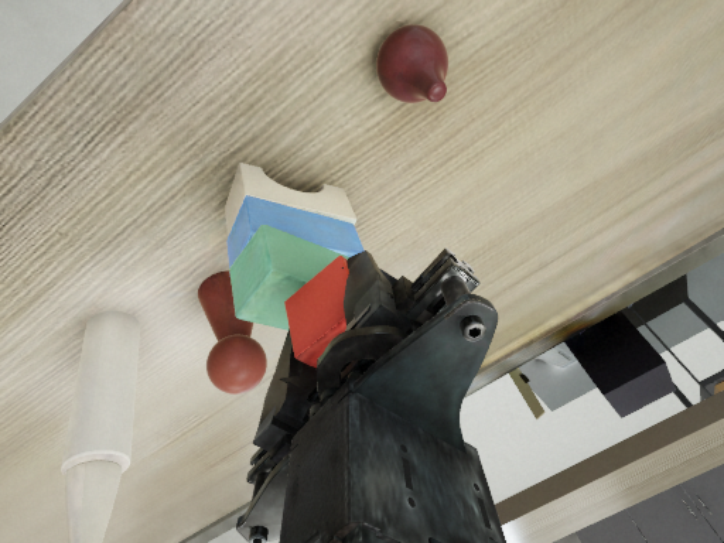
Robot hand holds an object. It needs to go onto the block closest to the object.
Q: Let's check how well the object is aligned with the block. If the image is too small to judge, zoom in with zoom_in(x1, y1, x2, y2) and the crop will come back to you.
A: zoom_in(160, 50, 540, 430)
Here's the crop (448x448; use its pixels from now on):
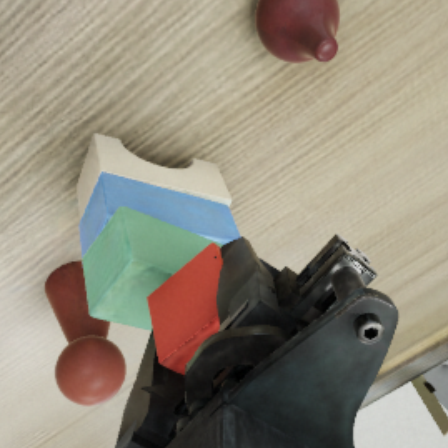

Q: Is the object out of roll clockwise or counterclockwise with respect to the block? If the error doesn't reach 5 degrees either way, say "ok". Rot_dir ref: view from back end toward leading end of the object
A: clockwise

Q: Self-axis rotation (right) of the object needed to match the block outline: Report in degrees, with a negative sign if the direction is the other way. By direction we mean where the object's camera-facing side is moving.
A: -11

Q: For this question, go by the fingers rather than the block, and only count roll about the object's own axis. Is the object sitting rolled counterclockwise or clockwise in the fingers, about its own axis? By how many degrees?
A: 9 degrees clockwise

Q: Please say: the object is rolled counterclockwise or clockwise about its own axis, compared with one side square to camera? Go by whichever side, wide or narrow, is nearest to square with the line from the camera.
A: counterclockwise

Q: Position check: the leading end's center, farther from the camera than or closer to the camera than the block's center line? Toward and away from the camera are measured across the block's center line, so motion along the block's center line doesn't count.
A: closer

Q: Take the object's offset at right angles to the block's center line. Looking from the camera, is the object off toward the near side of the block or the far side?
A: Near side

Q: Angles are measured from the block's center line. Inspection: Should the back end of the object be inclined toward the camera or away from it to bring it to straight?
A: The back end should be inclined 7° away from the camera.
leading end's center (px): (208, 289)
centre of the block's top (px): (180, 310)
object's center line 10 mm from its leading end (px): (215, 309)
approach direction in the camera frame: [-0.27, -0.68, 0.68]
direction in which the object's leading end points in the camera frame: [-0.25, -0.59, 0.76]
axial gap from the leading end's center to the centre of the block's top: 5.2 mm
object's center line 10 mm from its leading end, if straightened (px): (215, 311)
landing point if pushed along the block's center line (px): (205, 278)
